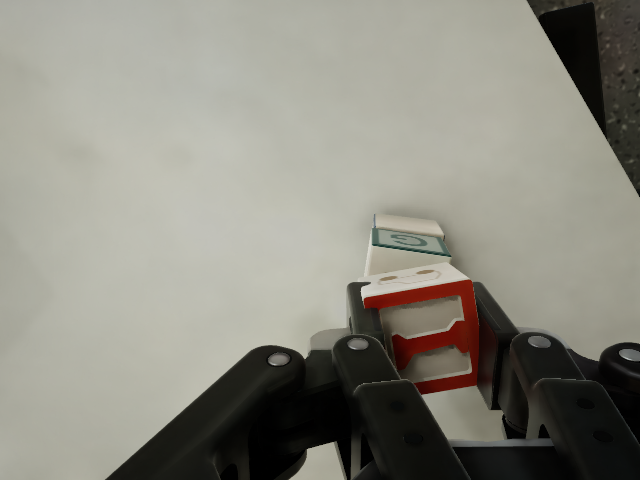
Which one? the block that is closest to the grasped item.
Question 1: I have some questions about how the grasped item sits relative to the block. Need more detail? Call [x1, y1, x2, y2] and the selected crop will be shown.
[290, 220, 510, 440]
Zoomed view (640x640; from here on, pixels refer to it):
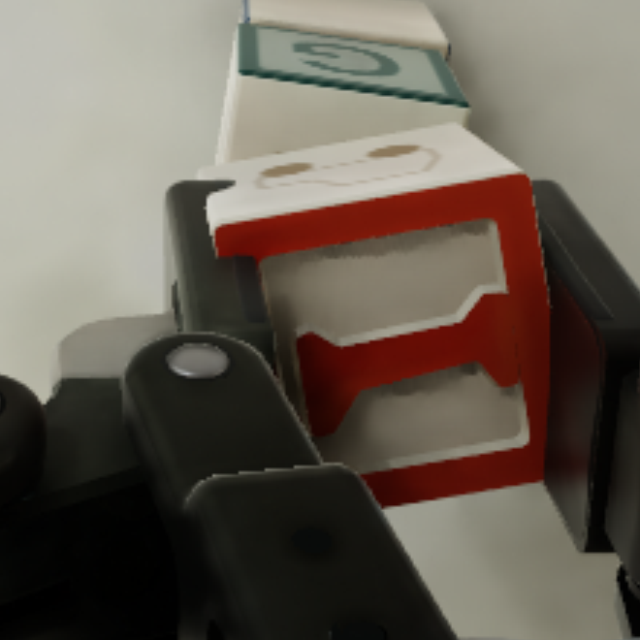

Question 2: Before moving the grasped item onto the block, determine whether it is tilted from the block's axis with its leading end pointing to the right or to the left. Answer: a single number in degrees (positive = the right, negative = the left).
-6

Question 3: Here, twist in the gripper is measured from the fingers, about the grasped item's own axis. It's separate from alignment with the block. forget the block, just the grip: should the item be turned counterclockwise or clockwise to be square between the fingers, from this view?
clockwise

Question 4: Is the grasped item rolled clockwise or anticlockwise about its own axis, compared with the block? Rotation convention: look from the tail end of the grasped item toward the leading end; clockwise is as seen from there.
anticlockwise

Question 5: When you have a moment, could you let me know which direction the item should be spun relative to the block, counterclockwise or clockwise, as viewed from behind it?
Clockwise

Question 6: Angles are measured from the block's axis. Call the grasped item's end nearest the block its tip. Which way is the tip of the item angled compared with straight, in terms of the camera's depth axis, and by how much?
Away from the camera, 6°
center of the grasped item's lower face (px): x=348, y=272
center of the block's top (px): x=335, y=198
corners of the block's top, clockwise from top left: x=236, y=69, x=474, y=103, x=431, y=324, x=202, y=289
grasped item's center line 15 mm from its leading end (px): x=369, y=309
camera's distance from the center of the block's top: 20.9 cm
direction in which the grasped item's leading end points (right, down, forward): [0.01, -0.12, 0.99]
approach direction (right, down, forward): [0.09, -0.24, 0.97]
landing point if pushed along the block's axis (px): x=333, y=196
